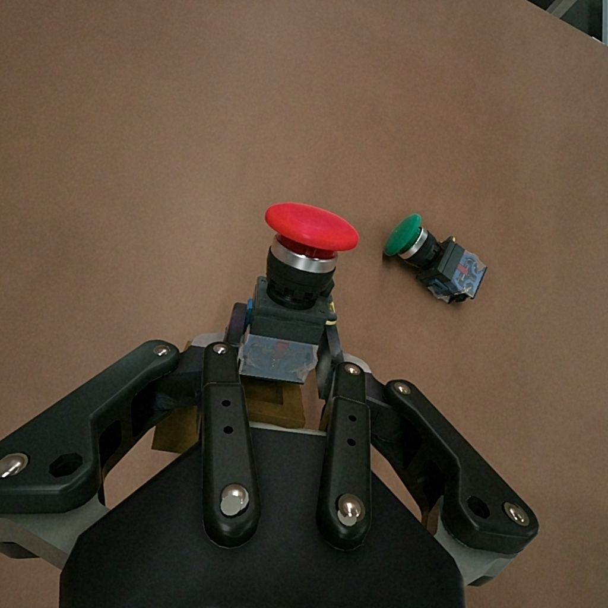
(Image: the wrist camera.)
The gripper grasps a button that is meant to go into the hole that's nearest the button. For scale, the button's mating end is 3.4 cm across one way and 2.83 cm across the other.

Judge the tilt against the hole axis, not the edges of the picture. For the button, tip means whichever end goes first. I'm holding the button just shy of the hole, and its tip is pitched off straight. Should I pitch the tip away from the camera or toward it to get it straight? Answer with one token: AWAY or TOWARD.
TOWARD
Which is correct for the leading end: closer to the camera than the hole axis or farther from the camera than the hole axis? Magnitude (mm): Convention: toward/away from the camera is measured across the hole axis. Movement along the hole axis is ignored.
farther, 4 mm
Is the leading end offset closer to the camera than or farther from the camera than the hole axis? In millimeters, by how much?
farther, 4 mm
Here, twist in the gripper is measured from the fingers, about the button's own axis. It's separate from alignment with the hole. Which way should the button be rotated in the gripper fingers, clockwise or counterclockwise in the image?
Clockwise
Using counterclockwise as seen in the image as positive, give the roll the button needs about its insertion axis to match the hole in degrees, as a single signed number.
-3
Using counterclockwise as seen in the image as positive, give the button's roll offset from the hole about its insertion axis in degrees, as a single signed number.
3
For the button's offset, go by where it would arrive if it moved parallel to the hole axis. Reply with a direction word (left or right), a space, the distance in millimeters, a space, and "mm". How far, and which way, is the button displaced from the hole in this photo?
right 10 mm
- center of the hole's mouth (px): (246, 377)
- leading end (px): (270, 362)
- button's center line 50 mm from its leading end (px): (296, 279)
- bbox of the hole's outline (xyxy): [202, 353, 283, 405]
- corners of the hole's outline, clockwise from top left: (213, 353), (281, 367), (283, 405), (202, 389)
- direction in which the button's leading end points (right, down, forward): [-0.28, 0.83, 0.49]
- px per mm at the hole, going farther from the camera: 1.1
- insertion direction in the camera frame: [-0.30, 0.90, 0.33]
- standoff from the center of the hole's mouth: 10 mm
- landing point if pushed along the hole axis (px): (265, 378)
